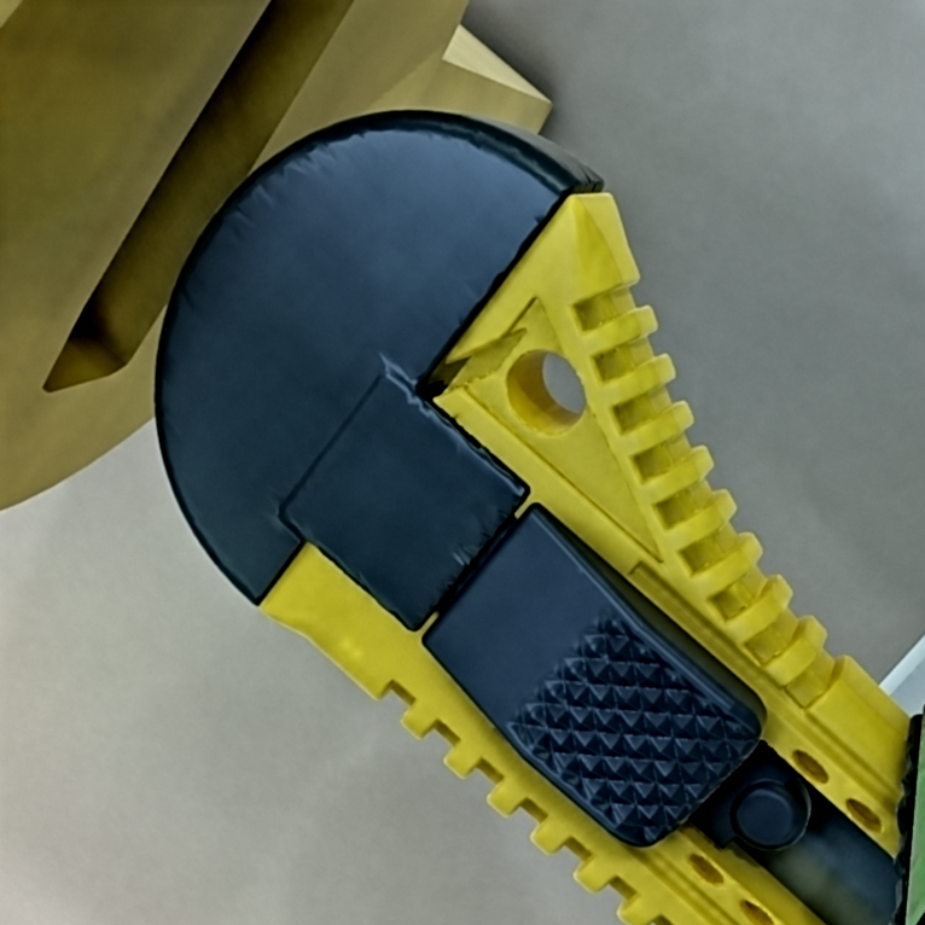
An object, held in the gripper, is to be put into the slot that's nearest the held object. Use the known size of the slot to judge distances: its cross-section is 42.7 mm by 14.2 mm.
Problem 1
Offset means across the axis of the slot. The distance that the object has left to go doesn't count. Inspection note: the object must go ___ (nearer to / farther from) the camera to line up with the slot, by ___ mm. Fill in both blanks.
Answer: Farther from, 9 mm
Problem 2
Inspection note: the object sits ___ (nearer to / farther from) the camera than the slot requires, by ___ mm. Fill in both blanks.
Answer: Nearer to, 9 mm
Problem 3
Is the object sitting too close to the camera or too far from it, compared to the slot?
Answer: Too close
